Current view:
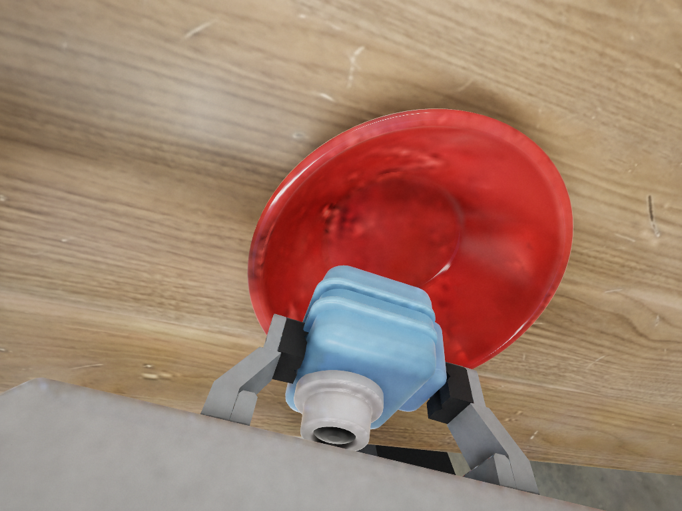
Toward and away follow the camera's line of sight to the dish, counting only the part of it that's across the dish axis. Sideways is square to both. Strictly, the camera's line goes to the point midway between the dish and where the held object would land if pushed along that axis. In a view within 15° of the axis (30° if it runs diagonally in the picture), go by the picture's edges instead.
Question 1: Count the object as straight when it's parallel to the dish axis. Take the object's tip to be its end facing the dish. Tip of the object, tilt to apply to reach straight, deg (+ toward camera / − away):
-7°
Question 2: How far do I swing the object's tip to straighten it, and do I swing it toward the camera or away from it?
7°, away from the camera
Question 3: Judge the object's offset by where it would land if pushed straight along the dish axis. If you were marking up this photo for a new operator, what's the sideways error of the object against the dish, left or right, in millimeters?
Left, 30.2 mm
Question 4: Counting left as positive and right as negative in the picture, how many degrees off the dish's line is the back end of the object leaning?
16°
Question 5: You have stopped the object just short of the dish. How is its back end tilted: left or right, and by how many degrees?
Left, 16°
